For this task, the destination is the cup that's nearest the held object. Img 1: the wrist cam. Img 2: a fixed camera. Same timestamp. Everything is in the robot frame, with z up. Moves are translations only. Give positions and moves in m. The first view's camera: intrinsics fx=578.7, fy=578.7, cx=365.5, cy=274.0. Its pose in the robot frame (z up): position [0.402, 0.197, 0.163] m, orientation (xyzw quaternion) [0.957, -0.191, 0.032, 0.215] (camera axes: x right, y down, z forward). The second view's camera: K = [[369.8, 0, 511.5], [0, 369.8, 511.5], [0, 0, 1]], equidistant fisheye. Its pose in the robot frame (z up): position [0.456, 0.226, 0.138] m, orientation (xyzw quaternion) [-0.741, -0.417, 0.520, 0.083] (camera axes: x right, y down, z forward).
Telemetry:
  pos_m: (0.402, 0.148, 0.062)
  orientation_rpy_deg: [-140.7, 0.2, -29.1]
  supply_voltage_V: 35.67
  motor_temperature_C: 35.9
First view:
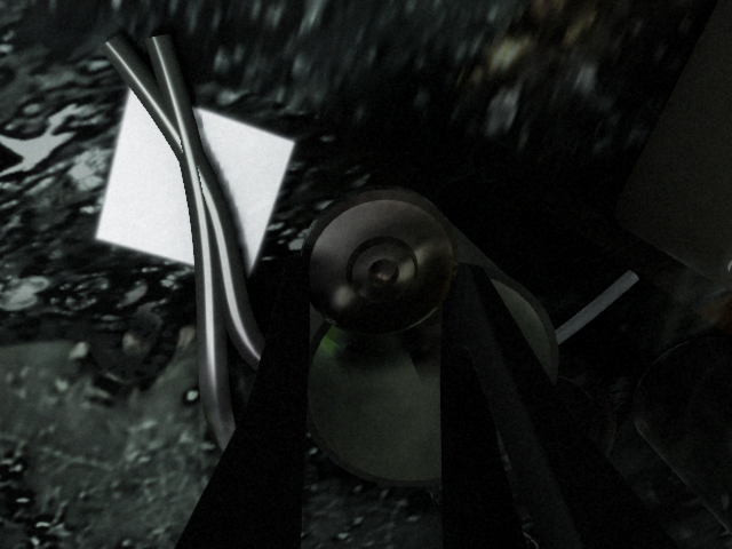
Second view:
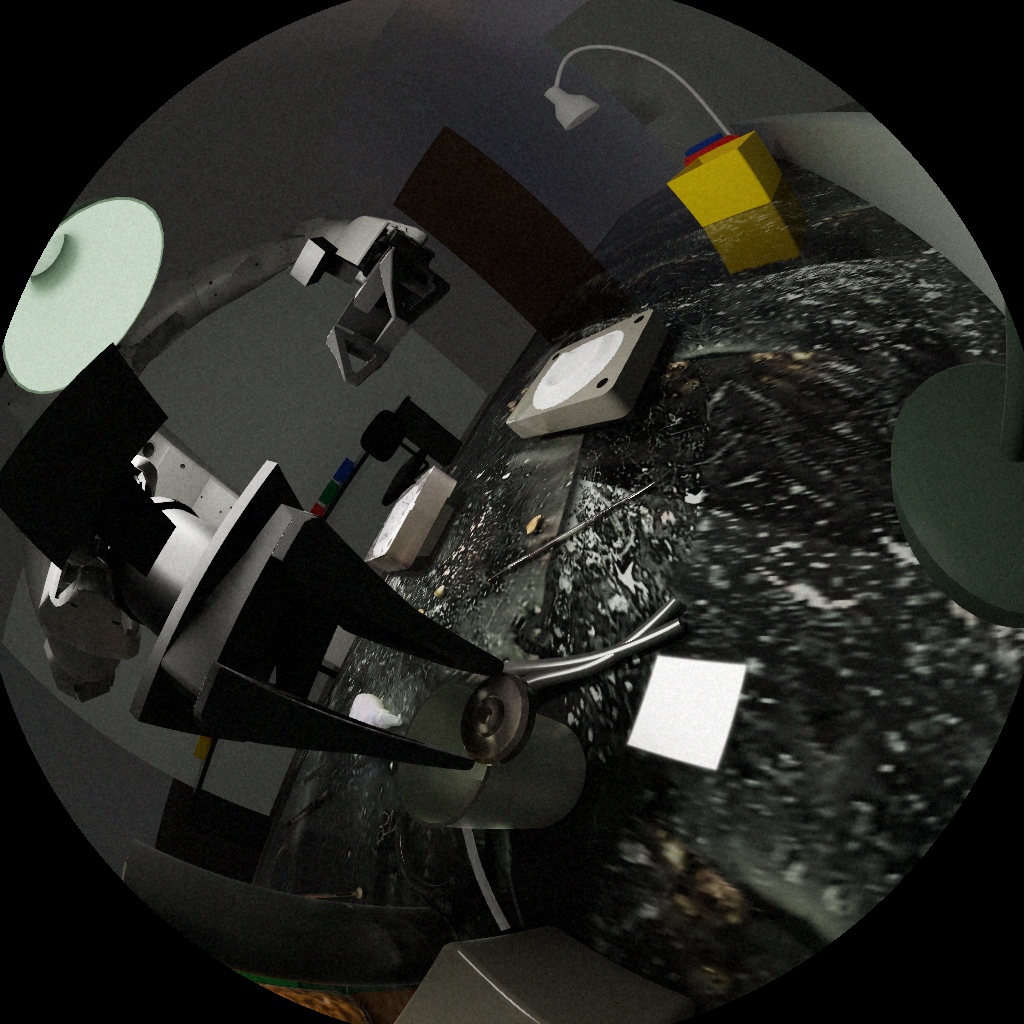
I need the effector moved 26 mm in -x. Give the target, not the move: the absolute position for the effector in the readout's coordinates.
(0.376, 0.148, 0.062)
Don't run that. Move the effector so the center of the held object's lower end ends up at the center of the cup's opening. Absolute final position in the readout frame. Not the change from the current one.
(0.403, 0.114, 0.061)
